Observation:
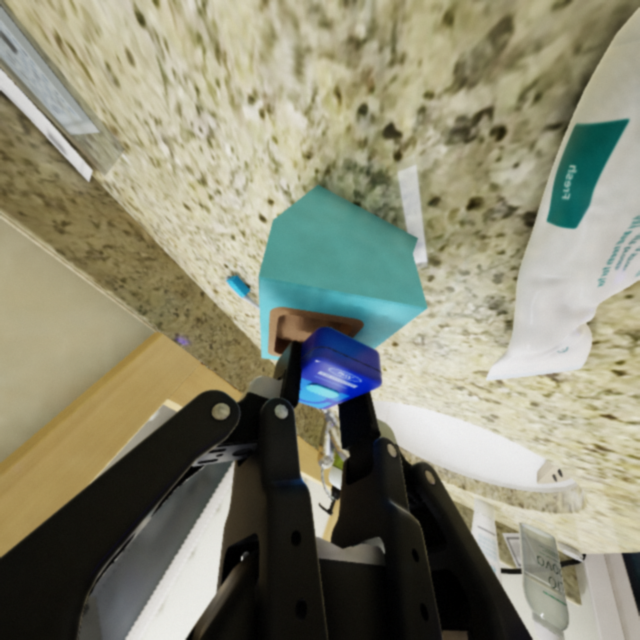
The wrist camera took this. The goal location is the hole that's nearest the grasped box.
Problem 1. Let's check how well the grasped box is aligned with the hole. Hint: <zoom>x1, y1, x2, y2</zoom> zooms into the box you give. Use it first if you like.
<zoom>230, 250, 450, 470</zoom>
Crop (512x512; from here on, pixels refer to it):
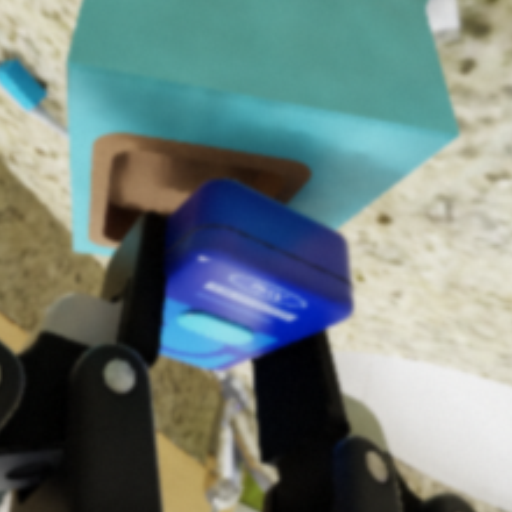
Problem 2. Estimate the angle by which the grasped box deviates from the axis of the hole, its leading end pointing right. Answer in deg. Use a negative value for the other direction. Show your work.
Leading end at (221, 255)
10 mm back along its center line: (217, 291)
If it were straight, that would be at (220, 295)
The difference has a component of 3.5 px left
At about 4.17 px/mm, that's 3.5 / 4.17 = 0.8 mm
Its back end leans asin(0.8 / 10) = 5° that way, so its leading end points right
Answer: 5
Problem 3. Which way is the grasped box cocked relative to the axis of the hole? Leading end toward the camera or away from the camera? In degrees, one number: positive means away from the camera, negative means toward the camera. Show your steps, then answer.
If it were straight, the grasped box would be seen about 71° from end-on
It's seen about 59° from end-on
Its back end leans 71 - 59 = 12° toward the camera, so its leading end points away from the camera
Answer: 12
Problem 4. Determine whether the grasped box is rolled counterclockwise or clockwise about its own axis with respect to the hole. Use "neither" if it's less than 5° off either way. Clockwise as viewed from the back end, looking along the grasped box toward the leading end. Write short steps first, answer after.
Across its leading end, its midline runs from (154, 226) to (281, 281)
Matched to the hole, that would run from (147, 237) to (292, 272)
So it's rolled about 17° clockwise
Answer: clockwise
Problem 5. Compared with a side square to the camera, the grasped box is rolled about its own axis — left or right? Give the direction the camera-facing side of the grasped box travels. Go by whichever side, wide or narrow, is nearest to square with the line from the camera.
right
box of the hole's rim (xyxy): [101, 146, 293, 255]
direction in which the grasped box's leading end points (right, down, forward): [0.12, -0.74, 0.66]
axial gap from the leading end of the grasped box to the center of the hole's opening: 10.9 mm
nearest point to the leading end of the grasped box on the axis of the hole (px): (178, 253)
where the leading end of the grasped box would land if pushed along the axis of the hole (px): (222, 215)
